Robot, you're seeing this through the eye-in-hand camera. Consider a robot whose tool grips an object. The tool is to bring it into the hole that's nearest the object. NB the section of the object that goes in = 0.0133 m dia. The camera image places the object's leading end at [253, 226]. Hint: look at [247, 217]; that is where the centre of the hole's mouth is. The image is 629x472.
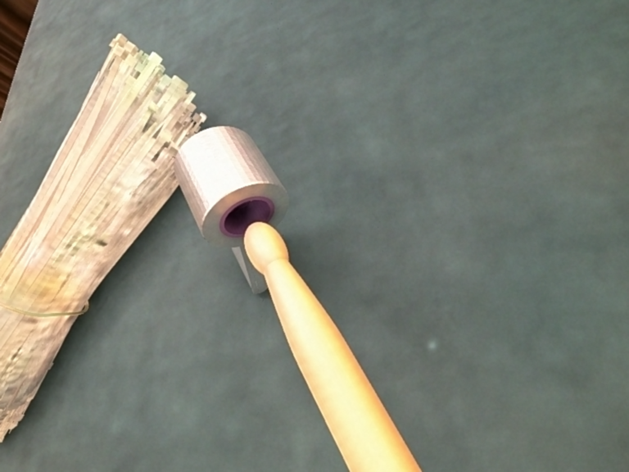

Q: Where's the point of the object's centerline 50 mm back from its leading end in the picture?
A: [319, 347]
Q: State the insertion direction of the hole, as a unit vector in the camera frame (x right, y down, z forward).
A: [-0.49, -0.74, 0.46]
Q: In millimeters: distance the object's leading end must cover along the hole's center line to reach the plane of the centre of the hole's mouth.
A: 4.3 mm
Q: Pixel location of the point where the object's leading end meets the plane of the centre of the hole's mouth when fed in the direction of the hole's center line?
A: [249, 217]
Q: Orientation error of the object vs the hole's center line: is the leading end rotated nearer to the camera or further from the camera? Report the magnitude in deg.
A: Further, 2°
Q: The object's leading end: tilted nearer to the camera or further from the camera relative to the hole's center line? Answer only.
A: Further
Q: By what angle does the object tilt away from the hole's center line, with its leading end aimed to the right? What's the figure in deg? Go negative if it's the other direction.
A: 1
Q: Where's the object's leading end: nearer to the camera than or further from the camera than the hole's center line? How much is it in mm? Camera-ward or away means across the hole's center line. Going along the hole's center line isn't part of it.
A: Further, 0.3 mm
